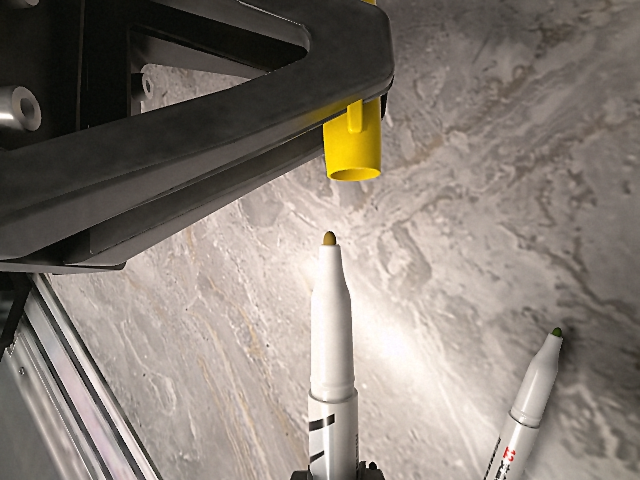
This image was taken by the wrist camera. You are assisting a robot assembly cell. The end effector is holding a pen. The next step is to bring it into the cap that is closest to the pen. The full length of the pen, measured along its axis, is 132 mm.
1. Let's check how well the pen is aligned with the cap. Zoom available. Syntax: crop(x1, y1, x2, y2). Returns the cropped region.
crop(180, 80, 500, 400)
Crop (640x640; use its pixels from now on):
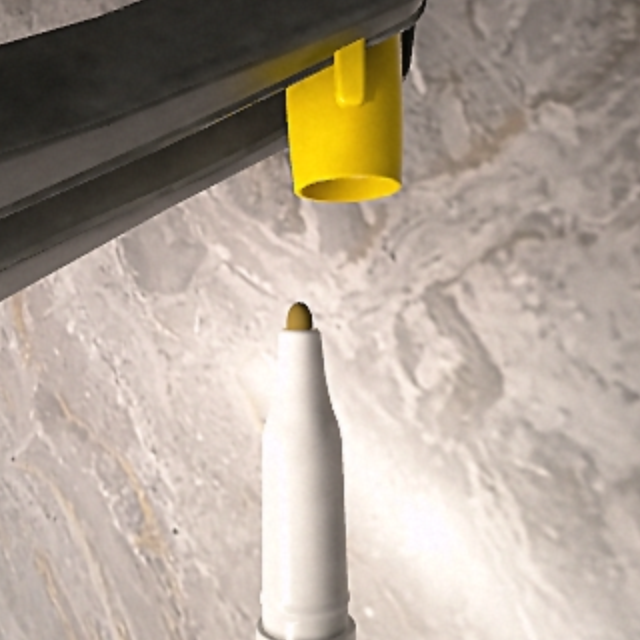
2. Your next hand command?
Swing the pen's rear end 11° toward the viewer, pivoting on its leading end. Move the pen 5.3 mm to the right and 3.1 mm away from the viewer. Then slide it straight in.
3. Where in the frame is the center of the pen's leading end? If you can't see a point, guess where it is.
(299, 301)
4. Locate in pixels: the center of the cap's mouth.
(348, 190)
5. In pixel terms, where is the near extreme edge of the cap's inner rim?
(349, 177)
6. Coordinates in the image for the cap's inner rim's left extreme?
(301, 192)
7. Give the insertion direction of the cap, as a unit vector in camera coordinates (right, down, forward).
[-0.04, -0.99, 0.10]
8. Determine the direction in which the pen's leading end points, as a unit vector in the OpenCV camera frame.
[-0.02, -1.00, -0.10]
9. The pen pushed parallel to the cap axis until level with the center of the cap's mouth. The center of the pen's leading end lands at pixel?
(294, 184)
